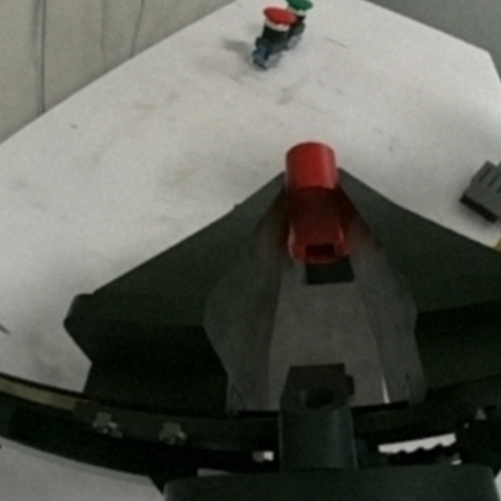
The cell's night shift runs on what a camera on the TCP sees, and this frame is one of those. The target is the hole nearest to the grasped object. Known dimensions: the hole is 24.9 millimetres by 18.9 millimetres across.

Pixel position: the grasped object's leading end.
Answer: (319, 245)
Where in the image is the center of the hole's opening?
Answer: (323, 262)
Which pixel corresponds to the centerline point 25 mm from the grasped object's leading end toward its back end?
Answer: (316, 217)
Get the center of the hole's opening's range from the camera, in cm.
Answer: 18.0 cm
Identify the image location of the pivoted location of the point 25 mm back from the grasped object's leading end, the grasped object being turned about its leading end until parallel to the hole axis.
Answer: (308, 232)
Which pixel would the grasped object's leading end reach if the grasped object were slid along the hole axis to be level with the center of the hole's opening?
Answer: (321, 248)
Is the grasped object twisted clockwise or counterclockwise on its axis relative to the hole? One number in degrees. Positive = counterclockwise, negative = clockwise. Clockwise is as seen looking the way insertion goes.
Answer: +1.8
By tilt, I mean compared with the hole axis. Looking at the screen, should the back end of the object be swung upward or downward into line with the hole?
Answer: downward
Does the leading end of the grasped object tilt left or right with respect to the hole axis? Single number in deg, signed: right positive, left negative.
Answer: -5.6
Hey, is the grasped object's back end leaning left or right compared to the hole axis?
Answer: Right
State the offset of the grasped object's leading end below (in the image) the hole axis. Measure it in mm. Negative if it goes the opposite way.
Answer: -5.9
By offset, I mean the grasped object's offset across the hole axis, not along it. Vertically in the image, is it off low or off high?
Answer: High
